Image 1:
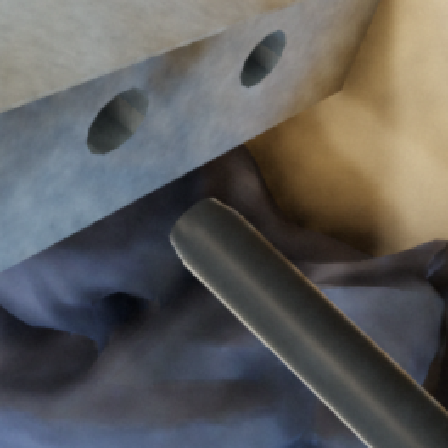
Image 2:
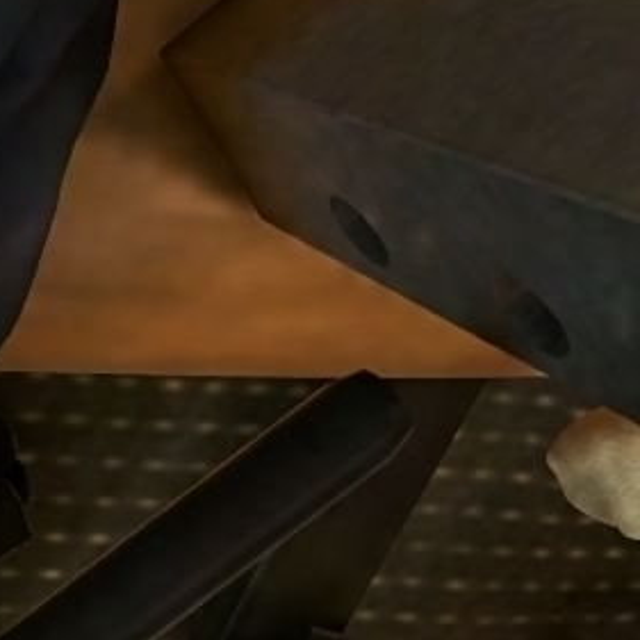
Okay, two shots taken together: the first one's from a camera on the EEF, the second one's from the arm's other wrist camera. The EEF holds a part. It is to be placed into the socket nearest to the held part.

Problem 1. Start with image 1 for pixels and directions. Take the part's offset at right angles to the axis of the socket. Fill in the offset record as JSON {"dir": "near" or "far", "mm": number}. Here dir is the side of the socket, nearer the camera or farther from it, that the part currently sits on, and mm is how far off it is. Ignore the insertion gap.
{"dir": "far", "mm": 1.9}

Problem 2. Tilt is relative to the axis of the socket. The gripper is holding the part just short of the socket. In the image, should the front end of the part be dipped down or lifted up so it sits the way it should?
down

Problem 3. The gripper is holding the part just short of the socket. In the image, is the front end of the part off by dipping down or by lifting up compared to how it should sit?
up

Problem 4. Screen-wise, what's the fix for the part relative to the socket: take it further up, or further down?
Take it further up on the screen.
